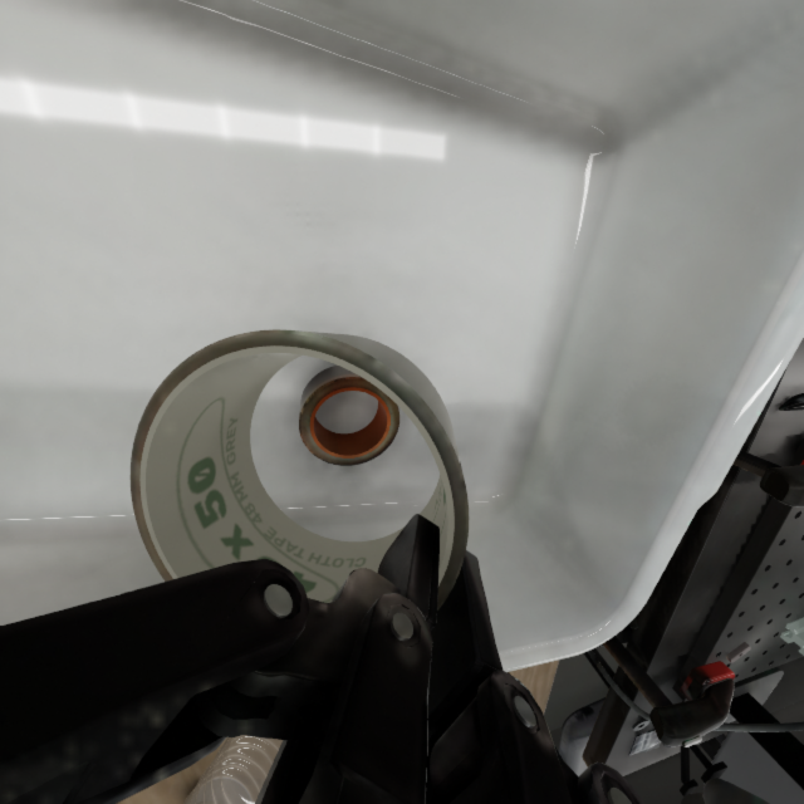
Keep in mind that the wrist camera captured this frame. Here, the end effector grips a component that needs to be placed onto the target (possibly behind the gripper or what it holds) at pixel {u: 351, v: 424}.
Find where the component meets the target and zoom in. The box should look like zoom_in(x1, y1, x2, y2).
zoom_in(160, 310, 500, 650)
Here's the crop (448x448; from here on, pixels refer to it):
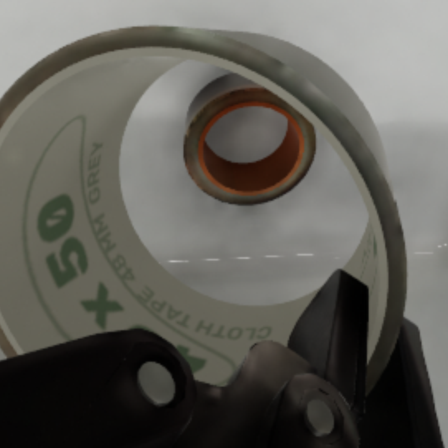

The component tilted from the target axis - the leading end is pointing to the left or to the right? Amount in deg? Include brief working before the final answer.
Leading end at [242, 184]
30 mm back along its center line: [207, 228]
If it were straight, that would be at [254, 249]
The difference has a component of 41.5 px to the left
At about 4.53 px/mm, that's 41.5 / 4.53 = 9.2 mm
Its rear end leans asin(9.2 / 30) = 18° that way, so its leading end points to the right
=> Right, 18°

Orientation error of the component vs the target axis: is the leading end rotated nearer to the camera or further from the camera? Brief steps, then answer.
Leading end at [242, 184]
30 mm back along its center line: [207, 228]
If it were straight, that would be at [254, 249]
The difference has a component of 26.2 px nearer to the camera
At about 3.65 px/mm, that's 26.2 / 3.65 = 7.2 mm
Its rear end leans asin(7.2 / 30) = 14° that way, so its leading end points further from the camera
=> Further

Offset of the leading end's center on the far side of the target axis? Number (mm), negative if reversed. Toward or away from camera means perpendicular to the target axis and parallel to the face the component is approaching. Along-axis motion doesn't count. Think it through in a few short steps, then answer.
Leading end at [242, 184], target at [252, 150]
Gap along the axis ≈ 31.5 mm
Pushed straight on, it lands at [234, 141]
Its miss has a component of 12.6 px nearer to the camera
Scale that way ≈ 2.52 px/mm
Offset = 12.6 / 2.52 = 5.0 mm
=> -5.0

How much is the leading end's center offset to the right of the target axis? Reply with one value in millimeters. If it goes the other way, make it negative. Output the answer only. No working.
-5.6

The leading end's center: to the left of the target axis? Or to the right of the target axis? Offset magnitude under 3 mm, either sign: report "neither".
Left

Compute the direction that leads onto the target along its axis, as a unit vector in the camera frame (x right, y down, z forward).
[-0.25, -0.36, 0.90]

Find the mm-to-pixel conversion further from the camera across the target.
2.5

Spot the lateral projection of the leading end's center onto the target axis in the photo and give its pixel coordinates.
[264, 194]
